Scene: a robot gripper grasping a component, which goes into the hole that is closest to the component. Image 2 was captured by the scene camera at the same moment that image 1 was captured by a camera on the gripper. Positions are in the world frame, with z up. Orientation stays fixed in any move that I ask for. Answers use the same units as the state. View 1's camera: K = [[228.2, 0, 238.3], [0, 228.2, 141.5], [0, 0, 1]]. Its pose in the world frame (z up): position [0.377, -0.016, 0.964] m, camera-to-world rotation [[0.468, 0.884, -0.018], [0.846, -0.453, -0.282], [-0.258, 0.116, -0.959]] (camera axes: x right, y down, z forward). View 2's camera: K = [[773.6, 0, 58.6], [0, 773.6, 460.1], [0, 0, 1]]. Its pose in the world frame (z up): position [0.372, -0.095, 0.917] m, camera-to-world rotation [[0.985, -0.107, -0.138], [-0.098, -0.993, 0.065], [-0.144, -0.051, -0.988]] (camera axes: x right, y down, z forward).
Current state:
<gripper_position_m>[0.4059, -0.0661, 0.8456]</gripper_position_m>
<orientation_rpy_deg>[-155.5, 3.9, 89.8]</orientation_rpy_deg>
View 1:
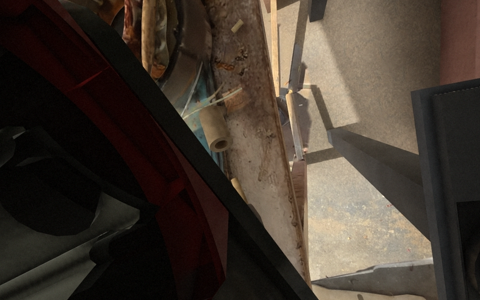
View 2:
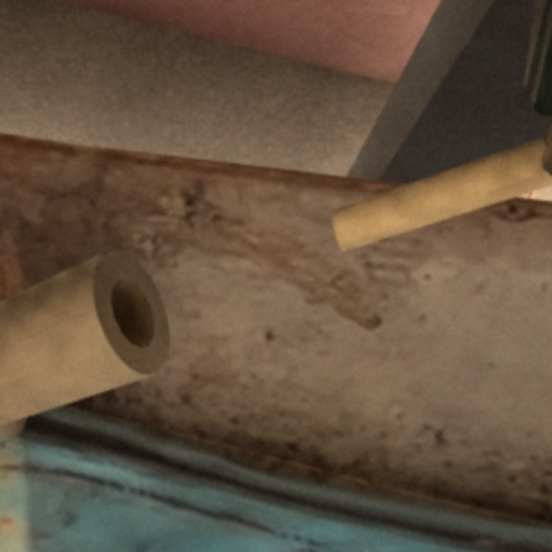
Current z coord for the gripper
0.8456
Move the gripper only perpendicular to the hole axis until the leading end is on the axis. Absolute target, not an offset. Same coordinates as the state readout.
[0.4059, -0.0661, 0.8456]
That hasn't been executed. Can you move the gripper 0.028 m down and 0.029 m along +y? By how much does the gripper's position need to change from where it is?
[0.0000, 0.0290, -0.0280]
